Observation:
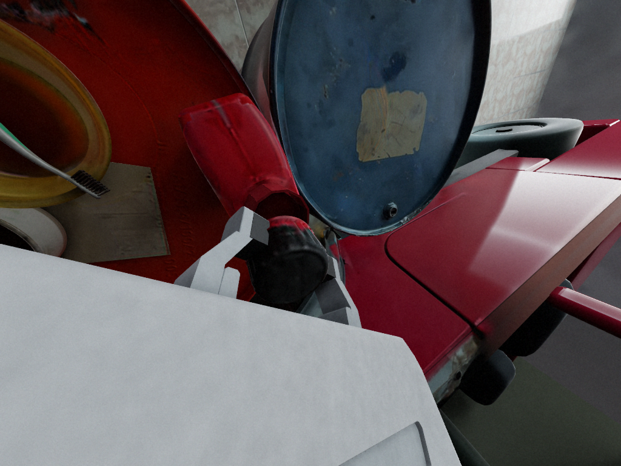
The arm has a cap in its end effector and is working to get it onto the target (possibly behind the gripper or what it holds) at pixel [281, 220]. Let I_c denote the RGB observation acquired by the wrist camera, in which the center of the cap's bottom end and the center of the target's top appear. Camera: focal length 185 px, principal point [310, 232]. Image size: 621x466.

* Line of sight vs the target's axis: 27°
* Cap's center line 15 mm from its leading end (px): [288, 262]
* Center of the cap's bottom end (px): [281, 248]
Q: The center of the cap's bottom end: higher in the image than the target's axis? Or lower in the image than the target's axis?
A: Lower
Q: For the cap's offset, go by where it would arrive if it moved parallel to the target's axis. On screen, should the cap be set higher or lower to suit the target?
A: higher
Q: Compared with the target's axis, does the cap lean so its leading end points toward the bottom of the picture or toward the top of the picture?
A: Up
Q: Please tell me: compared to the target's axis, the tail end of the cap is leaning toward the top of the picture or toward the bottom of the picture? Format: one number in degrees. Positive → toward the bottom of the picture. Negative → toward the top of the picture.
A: +5
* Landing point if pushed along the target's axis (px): [278, 245]
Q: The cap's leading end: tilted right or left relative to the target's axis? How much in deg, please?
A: 4° right
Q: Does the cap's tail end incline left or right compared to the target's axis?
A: Left
